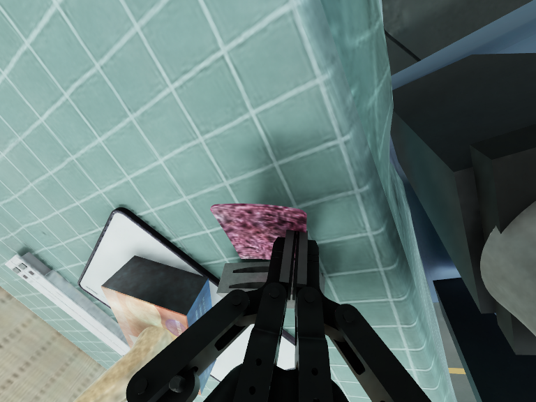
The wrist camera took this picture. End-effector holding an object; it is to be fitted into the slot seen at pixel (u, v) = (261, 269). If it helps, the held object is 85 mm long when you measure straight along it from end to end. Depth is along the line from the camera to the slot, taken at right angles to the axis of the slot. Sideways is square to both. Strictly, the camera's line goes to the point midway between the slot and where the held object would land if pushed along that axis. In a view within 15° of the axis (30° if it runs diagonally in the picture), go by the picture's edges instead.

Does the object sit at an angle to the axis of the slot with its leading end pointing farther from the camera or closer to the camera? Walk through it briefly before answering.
Leading end at [272, 260]
50 mm back along its center line: [264, 234]
If it were straight, that would be at [248, 227]
The difference has a component of 14.3 px closer to the camera
At about 1.07 px/mm, that's 14.3 / 1.07 = 13.4 mm
Its rear end leans asin(13.4 / 50) = 16° that way, so its leading end points farther from the camera
So: Farther
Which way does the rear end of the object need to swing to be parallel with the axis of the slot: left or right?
Left
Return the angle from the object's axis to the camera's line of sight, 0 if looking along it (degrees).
21°
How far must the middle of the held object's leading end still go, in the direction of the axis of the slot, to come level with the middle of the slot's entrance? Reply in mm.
6.6 mm
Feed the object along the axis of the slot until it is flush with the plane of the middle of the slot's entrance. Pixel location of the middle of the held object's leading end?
[275, 263]
